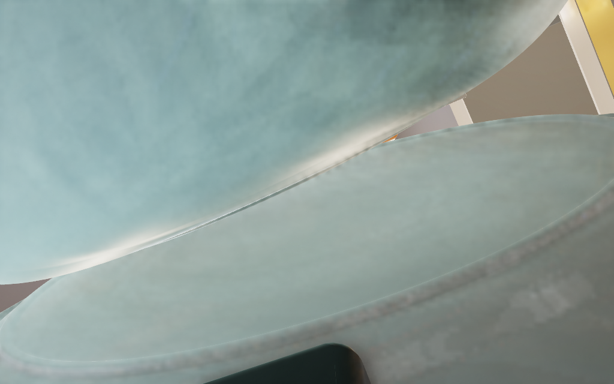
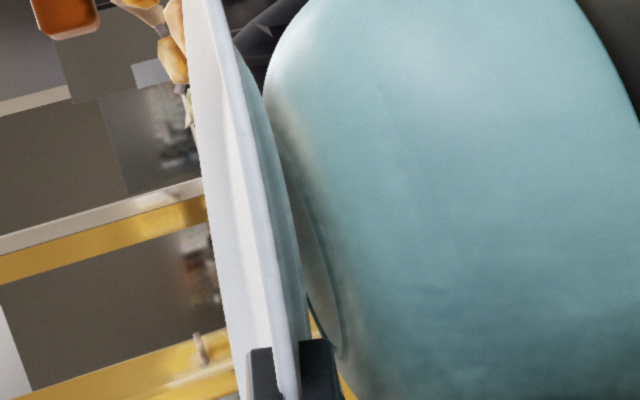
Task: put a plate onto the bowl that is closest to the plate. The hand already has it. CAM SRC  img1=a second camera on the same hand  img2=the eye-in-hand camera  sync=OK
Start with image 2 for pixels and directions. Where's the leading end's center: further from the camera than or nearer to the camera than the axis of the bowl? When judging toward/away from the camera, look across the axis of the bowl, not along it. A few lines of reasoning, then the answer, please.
Image 2: leading end at (269, 260), bowl at (302, 250)
Image 1: leading end at (312, 210), bowl at (281, 170)
Let g be the gap along the axis, d the offset away from image 2's camera, and s the offset downward in image 2
s ≈ 0.0 mm
In image 2 it looks 10.9 mm out along the axis: 0.99 g + 0.14 d = 10.9
In image 1 it looks 2.2 mm across the axis (right is positive): 0.54 d + 0.84 s = 2.2
Solving: g = 10.4 mm, d = 4.1 mm
Final answer: Further
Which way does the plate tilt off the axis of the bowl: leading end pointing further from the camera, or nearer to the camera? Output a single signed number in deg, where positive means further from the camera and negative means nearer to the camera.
1
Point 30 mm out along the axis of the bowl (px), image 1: (343, 303)
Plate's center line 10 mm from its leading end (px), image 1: (326, 255)
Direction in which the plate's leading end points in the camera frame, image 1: [-0.30, -0.94, -0.18]
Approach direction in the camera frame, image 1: [-0.42, -0.90, -0.13]
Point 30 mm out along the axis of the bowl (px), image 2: (211, 279)
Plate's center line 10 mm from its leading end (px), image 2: (239, 266)
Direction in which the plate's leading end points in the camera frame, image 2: [0.97, -0.16, 0.20]
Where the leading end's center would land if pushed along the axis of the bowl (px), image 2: (300, 250)
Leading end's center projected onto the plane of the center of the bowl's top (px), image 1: (290, 163)
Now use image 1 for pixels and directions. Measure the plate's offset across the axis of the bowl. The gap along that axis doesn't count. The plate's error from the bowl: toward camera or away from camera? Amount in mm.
Away from camera, 3.5 mm.
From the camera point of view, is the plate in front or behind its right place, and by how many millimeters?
Behind, 3.5 mm
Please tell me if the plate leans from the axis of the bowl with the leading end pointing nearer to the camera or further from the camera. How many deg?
3 degrees nearer
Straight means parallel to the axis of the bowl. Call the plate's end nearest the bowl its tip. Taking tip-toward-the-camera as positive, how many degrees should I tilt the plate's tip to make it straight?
-3 degrees
